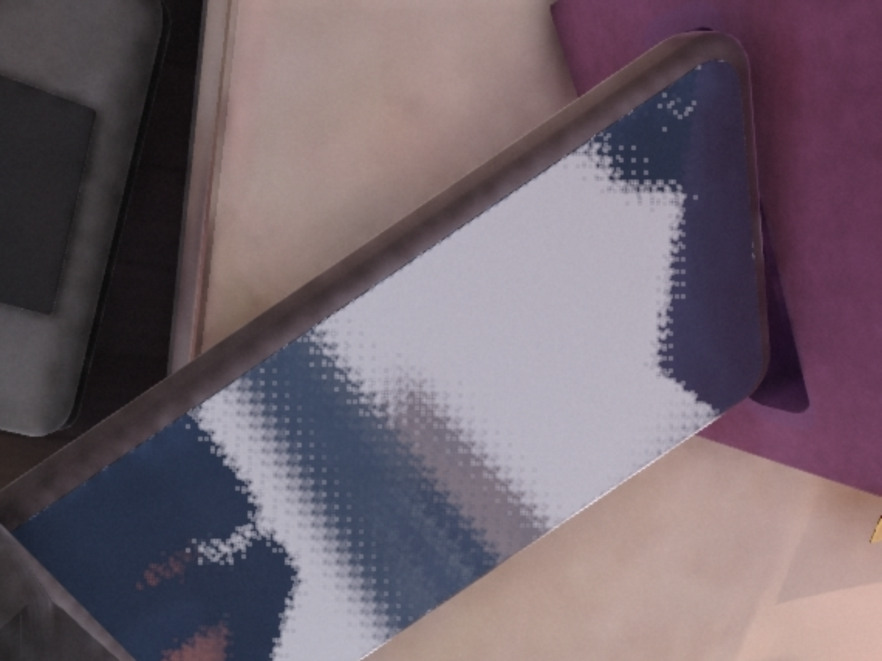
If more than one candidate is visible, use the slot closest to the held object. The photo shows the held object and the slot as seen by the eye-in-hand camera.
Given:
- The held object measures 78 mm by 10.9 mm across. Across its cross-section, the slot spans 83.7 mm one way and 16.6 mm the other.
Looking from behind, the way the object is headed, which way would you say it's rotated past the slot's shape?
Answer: Clockwise.
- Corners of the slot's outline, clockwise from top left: (648, 46), (717, 19), (813, 417), (747, 401)
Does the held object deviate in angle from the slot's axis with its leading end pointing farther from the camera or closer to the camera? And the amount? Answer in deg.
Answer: Closer, 3 degrees
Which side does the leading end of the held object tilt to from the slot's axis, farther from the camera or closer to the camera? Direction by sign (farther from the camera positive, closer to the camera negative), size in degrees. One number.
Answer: -3
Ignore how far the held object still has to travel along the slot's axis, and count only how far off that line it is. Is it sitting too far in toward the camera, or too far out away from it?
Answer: Too far in toward the camera
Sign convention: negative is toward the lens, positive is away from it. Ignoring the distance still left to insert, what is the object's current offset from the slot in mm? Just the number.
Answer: -11
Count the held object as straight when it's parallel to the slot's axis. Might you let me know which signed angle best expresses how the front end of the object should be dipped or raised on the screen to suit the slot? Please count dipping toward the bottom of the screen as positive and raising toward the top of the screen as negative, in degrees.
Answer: +3°
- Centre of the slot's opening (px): (735, 241)
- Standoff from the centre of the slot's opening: 5 mm
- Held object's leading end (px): (744, 222)
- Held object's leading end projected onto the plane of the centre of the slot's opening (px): (765, 210)
